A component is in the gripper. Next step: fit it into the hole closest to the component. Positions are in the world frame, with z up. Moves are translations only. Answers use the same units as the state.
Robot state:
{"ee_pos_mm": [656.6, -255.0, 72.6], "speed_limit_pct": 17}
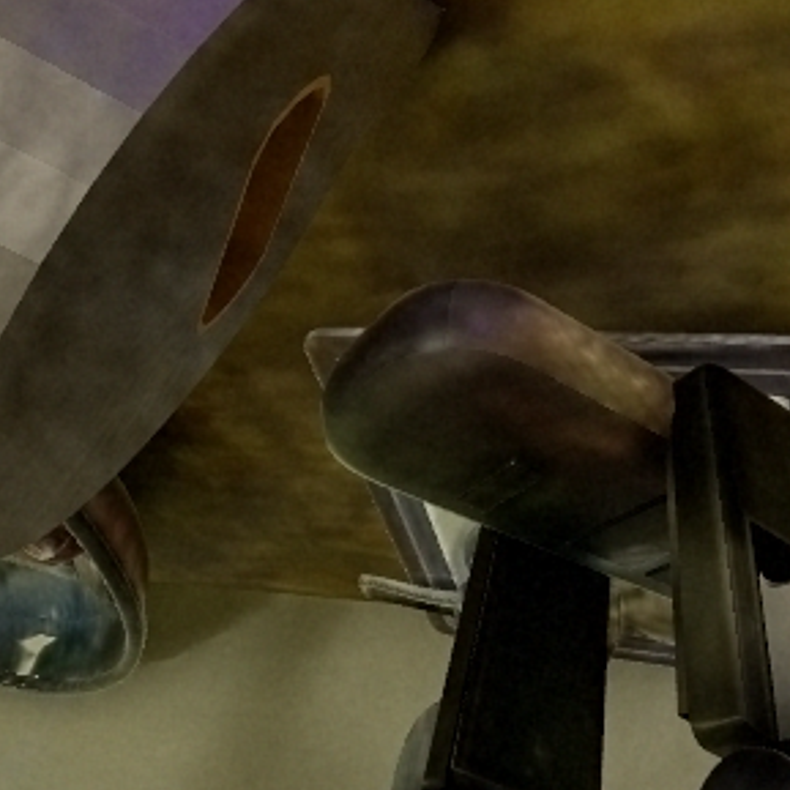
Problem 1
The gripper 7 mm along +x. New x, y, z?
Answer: [663.6, -255.0, 72.6]
